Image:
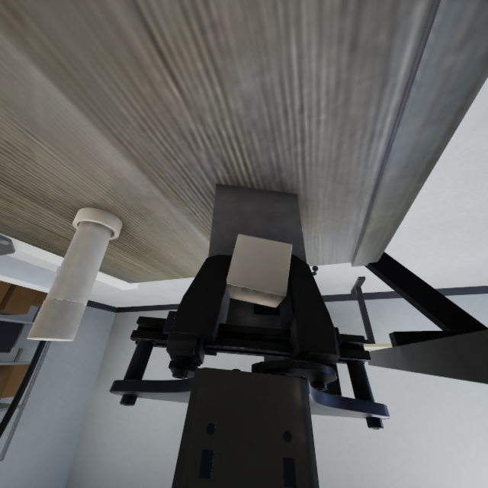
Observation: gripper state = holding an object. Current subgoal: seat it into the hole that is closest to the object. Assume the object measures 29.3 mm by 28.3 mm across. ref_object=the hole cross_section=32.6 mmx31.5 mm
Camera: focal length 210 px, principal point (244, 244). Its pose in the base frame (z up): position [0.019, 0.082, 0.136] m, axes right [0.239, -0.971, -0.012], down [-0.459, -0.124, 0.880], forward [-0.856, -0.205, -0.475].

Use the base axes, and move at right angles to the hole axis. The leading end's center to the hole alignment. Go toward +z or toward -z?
+z
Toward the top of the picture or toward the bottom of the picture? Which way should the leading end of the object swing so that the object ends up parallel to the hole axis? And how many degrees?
down, 1.9 degrees
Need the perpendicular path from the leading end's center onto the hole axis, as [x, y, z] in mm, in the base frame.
[1.3, -16.4, 3.3]
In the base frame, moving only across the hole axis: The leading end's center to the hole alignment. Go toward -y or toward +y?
-y
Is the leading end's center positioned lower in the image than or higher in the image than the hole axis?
higher
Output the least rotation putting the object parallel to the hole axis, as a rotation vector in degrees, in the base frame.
[0, 2, -7]
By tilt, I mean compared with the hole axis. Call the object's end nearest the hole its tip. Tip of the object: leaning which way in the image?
Right
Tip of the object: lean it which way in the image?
Left
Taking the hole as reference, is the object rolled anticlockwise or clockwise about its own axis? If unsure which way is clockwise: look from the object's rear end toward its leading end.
clockwise
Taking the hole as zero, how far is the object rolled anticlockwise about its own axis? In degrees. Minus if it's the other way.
-10.6
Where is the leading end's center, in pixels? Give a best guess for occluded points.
(256, 280)
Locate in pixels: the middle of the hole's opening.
(277, 290)
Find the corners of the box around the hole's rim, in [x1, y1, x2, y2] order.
[253, 266, 303, 316]
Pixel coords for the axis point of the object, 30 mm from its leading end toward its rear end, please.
(261, 263)
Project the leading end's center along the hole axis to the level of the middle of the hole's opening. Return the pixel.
(253, 284)
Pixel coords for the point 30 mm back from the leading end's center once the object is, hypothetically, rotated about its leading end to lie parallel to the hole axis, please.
(268, 261)
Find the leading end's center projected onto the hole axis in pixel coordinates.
(281, 287)
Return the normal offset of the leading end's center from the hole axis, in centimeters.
1.68 cm
